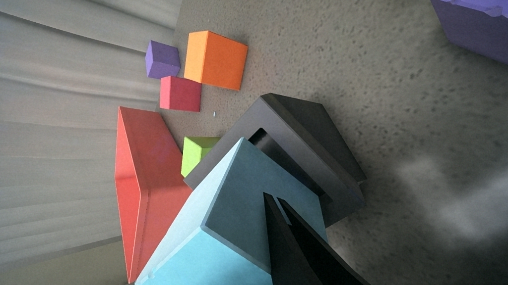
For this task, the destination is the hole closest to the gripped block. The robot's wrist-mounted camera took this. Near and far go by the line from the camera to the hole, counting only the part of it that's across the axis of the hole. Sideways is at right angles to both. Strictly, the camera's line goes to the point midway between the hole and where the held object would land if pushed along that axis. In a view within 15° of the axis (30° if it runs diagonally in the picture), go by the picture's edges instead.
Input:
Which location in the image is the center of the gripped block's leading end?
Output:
[251, 194]

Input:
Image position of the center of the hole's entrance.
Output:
[263, 191]

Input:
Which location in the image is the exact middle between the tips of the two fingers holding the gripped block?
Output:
[236, 216]

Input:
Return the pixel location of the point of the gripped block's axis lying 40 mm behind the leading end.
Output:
[237, 257]

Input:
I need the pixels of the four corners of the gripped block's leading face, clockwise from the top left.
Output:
[243, 135], [319, 196], [258, 239], [191, 193]

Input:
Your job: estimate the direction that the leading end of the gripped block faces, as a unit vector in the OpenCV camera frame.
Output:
[0.14, -0.44, 0.89]

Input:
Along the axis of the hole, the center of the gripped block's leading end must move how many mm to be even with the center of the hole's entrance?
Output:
8 mm

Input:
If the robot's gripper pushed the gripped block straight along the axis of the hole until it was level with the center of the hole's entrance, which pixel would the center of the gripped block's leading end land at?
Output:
[255, 187]

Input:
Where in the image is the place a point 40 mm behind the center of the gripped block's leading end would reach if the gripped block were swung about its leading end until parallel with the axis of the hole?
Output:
[223, 245]

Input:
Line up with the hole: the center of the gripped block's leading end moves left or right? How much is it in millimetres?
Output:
Right, 5 mm

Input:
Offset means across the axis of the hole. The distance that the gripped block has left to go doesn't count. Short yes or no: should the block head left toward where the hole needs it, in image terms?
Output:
No

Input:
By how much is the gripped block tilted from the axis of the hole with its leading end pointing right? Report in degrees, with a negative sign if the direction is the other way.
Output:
-11

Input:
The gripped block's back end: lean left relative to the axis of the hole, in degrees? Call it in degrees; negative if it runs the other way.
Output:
-11

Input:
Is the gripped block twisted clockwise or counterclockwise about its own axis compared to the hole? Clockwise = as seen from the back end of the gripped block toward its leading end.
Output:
Counterclockwise

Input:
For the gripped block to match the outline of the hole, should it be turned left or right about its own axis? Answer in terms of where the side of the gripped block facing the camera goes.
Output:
Right

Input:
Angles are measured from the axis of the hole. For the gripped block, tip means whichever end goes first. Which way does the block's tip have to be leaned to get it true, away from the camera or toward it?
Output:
Away

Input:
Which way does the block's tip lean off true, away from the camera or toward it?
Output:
Toward
